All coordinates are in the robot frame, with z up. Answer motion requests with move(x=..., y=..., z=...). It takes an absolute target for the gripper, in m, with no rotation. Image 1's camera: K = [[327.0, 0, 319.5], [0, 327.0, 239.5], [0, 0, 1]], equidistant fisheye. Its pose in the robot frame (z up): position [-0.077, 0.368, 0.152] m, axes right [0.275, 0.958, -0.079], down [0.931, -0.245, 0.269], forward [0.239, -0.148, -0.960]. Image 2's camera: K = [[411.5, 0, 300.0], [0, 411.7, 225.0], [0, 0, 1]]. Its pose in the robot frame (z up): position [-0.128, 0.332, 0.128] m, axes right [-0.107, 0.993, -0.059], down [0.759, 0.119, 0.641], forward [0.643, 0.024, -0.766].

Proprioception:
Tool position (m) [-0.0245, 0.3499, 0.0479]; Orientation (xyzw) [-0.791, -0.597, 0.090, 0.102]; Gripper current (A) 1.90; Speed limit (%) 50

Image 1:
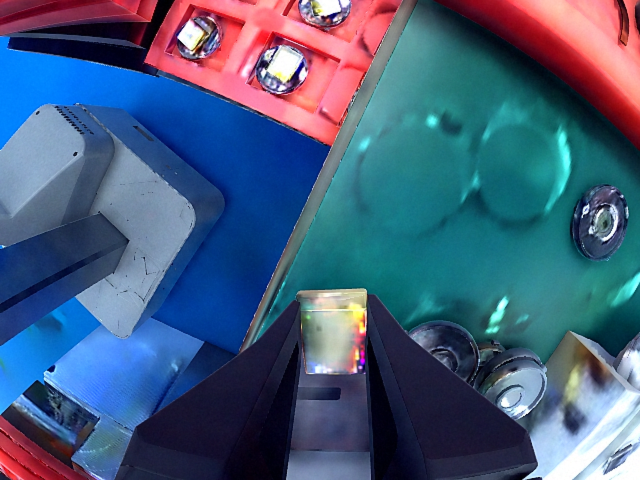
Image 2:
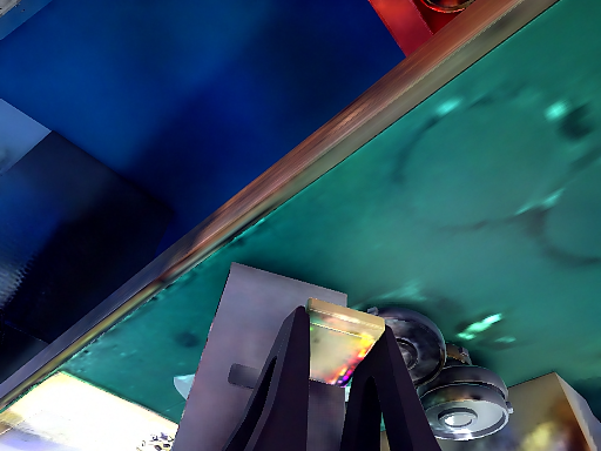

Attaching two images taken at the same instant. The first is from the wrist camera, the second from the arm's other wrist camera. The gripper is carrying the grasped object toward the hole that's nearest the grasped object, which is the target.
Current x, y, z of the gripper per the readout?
[-0.0245, 0.3499, 0.0479]

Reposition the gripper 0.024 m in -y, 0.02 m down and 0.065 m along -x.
move(x=-0.0895, y=0.3259, z=0.0279)
